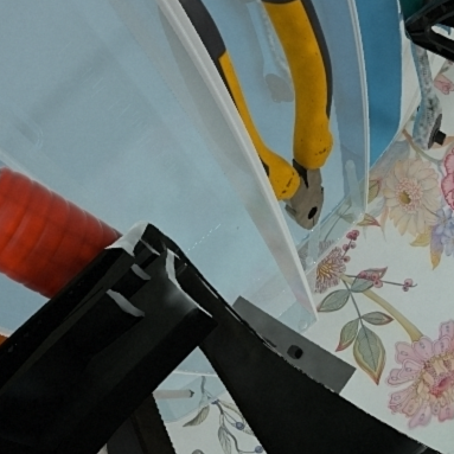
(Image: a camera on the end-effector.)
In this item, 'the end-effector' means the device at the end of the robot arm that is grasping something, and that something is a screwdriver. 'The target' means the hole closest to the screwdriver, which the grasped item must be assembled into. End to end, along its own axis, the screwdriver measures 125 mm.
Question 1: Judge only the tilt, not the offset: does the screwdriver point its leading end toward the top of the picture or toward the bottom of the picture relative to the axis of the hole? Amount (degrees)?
down, 5°
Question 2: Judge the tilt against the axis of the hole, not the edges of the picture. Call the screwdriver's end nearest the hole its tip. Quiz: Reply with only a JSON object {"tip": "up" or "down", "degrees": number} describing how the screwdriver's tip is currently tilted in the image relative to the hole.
{"tip": "down", "degrees": 5}
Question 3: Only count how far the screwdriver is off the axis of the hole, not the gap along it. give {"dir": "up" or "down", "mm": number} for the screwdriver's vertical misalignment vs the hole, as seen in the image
{"dir": "up", "mm": 4.9}
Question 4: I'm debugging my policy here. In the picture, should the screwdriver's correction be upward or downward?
Downward
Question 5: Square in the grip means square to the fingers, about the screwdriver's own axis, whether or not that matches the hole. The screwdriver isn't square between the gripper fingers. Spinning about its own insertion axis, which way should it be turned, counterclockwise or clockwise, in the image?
clockwise
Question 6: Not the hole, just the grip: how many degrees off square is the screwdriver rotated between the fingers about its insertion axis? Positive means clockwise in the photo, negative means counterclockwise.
-18°
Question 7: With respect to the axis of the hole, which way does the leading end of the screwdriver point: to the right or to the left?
right
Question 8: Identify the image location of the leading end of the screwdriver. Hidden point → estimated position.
(273, 344)
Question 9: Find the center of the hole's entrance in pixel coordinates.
(294, 352)
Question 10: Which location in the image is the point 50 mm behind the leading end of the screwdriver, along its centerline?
(211, 321)
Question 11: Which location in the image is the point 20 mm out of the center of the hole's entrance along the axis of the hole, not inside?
(287, 349)
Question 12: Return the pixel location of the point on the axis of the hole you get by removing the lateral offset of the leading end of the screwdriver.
(293, 351)
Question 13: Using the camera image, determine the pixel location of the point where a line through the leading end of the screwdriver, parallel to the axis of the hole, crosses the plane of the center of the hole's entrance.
(275, 345)
